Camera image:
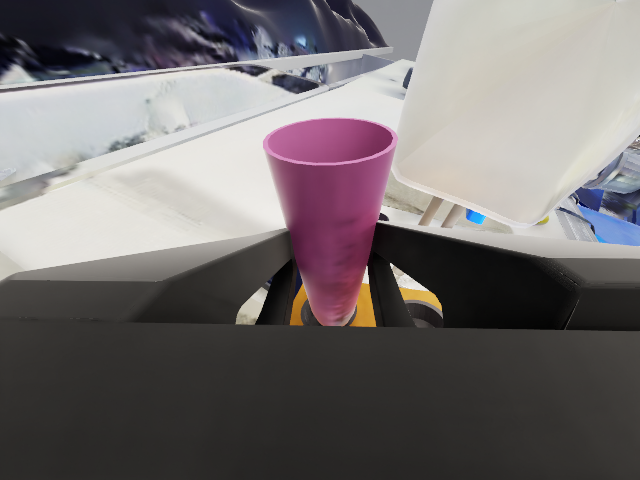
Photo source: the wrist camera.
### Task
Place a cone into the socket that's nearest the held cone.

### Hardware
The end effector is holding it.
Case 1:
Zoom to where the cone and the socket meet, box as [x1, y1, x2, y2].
[190, 130, 440, 380]
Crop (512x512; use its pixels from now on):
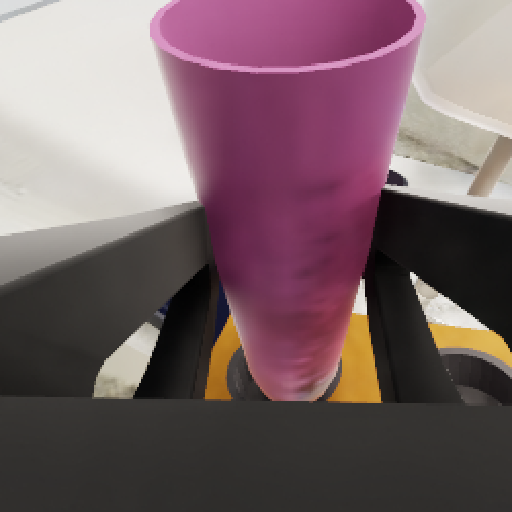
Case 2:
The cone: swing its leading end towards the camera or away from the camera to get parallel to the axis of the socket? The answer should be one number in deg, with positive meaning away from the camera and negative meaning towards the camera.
-6
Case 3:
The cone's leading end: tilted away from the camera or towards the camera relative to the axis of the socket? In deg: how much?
6° away
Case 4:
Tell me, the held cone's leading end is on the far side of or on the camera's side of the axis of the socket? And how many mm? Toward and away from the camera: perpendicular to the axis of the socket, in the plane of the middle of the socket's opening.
6 mm to the camera's side
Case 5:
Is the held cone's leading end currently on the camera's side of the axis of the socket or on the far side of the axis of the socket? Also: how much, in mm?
6 mm to the camera's side
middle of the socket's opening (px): (283, 368)
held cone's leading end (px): (293, 374)
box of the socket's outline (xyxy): [234, 330, 333, 412]
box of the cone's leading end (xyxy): [256, 344, 330, 408]
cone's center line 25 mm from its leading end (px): (292, 306)
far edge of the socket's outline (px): (274, 331)
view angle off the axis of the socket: 39°
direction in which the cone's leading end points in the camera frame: [0.04, 0.76, 0.65]
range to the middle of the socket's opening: 13.7 cm
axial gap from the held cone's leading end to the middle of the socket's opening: 4 mm
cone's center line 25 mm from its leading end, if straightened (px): (275, 300)
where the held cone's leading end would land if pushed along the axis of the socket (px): (295, 384)
